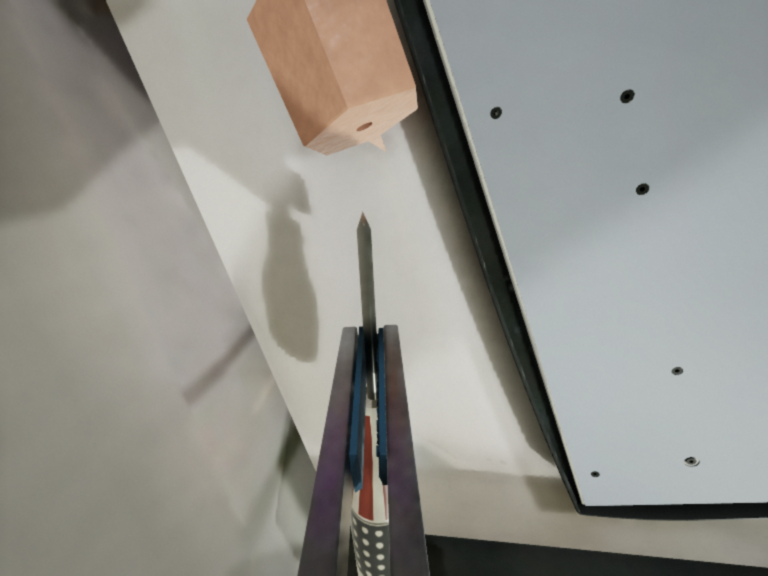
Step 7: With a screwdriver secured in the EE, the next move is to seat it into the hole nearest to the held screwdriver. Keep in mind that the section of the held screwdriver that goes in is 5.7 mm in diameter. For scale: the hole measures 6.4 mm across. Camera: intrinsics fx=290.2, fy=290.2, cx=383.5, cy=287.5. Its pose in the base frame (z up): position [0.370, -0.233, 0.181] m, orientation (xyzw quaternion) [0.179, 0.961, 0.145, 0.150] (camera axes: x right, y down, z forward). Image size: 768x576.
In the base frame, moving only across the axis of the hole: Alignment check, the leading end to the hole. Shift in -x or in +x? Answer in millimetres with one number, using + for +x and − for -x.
-11
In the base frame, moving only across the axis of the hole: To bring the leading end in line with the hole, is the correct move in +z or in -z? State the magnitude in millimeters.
-z, 8 mm
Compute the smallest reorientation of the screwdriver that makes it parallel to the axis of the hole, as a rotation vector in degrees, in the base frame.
[-6, 0, 20]
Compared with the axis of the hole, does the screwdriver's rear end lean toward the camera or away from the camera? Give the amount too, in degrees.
toward, 1 deg
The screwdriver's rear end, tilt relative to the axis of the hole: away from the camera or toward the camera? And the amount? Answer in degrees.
toward, 1 deg
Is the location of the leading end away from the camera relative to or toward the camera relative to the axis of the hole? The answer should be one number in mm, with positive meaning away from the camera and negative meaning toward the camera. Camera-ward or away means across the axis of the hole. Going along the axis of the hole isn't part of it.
-4
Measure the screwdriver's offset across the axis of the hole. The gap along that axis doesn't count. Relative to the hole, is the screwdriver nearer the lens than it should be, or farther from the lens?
Nearer
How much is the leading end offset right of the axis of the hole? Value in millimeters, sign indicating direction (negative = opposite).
-12
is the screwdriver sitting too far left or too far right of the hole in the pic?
too far left
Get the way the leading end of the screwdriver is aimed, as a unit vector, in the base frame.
[-0.34, -0.94, -0.10]
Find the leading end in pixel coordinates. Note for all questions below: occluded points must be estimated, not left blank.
(362, 210)
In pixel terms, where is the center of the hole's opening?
(364, 126)
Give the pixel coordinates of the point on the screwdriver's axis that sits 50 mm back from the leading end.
(369, 334)
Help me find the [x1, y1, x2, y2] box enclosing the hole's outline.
[356, 122, 372, 131]
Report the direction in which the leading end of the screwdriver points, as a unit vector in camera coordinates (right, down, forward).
[-0.04, -0.97, -0.23]
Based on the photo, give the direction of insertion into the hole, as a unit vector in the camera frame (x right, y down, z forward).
[-0.39, -0.89, -0.23]
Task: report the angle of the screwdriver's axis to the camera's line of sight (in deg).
88 deg
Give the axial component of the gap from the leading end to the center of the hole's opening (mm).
27 mm
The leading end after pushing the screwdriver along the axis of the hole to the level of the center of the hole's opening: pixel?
(331, 138)
